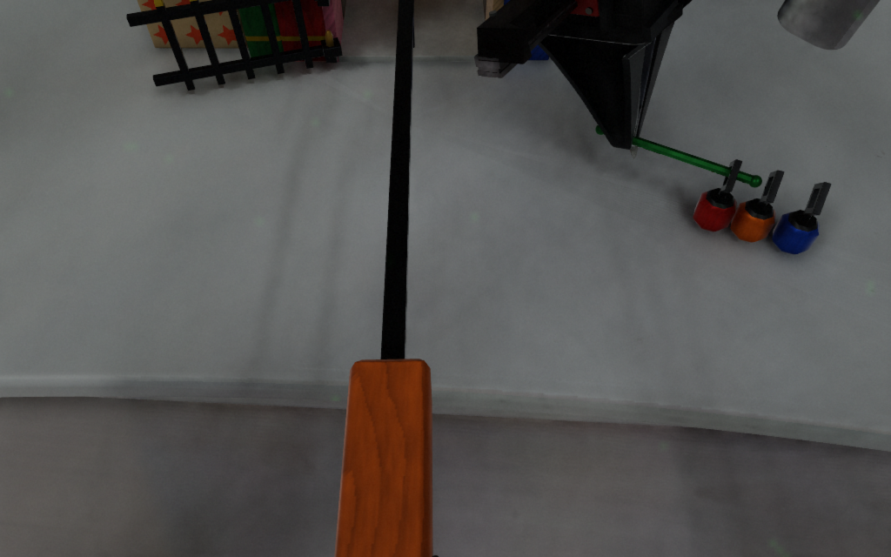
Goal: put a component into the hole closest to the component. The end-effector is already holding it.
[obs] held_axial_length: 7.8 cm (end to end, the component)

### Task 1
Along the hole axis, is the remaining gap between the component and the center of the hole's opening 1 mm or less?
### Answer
no
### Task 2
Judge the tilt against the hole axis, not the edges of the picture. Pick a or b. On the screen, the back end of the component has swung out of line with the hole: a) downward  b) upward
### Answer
b
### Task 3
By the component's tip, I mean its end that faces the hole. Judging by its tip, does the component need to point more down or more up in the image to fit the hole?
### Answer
up
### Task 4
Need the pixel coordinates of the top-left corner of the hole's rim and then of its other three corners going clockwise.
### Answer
(769, 177), (773, 176), (767, 195), (762, 196)
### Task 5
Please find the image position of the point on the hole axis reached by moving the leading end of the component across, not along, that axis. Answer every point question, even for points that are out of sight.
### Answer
(759, 184)
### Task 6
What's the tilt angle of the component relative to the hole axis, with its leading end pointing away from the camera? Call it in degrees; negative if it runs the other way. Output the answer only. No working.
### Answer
-13
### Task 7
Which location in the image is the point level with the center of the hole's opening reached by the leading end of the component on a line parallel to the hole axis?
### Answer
(770, 185)
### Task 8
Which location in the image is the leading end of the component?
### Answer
(761, 183)
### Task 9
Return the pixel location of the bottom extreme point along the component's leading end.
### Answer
(759, 188)
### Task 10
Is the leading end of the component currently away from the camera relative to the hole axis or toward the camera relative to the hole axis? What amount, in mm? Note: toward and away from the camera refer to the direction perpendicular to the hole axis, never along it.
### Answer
Hard to tell from this view: probably between 11.0 mm toward and 1.0 mm toward. I'd look again from closer, or from another side.
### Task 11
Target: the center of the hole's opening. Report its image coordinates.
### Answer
(768, 186)
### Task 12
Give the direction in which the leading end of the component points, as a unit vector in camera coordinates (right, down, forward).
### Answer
[0.82, 0.40, -0.41]
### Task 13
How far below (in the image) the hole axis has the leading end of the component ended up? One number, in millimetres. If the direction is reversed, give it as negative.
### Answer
-0.5
